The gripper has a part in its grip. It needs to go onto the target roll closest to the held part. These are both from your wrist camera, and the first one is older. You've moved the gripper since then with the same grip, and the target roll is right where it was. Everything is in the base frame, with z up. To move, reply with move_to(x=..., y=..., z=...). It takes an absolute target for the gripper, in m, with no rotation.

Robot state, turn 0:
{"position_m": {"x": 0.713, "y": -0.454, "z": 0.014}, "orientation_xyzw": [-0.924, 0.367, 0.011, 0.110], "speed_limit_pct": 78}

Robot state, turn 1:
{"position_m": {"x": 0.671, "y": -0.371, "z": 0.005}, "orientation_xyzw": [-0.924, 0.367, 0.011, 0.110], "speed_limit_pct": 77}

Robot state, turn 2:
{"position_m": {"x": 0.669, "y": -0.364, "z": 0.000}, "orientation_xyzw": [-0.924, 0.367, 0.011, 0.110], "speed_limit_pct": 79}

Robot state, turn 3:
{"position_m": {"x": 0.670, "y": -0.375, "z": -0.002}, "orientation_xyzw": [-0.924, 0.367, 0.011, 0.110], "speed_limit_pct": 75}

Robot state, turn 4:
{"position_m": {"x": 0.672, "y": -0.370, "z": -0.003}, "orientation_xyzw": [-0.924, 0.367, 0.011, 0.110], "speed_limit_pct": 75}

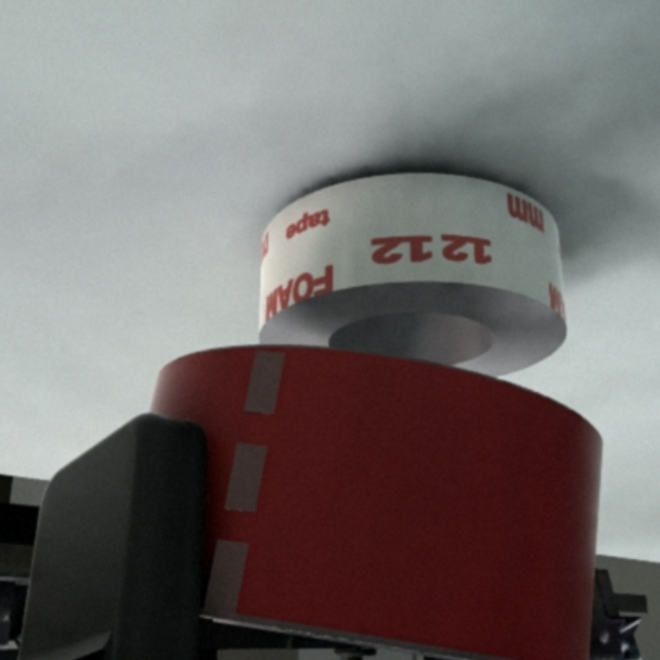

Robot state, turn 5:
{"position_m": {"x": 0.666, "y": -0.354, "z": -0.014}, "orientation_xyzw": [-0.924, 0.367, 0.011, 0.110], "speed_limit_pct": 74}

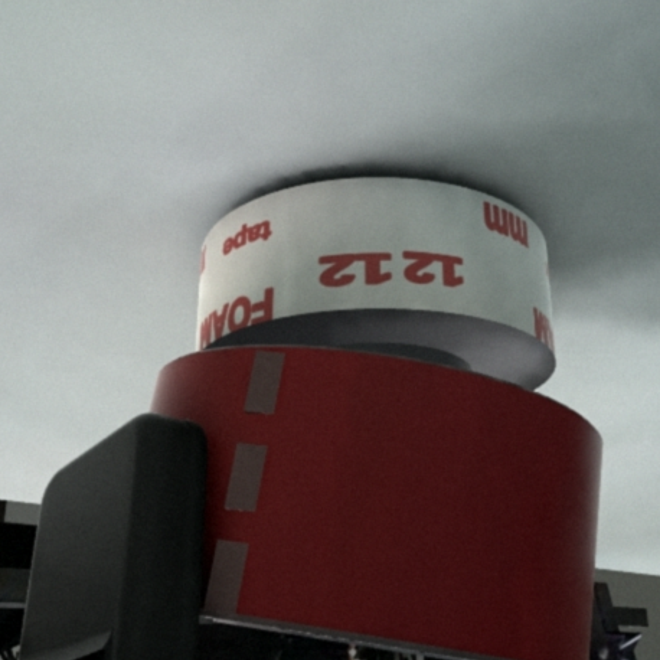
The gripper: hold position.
move_to(x=0.666, y=-0.354, z=-0.014)

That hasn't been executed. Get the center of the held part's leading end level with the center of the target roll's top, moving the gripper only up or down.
move_to(x=0.666, y=-0.354, z=-0.021)

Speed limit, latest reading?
74%

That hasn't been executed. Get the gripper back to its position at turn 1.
move_to(x=0.671, y=-0.371, z=0.005)
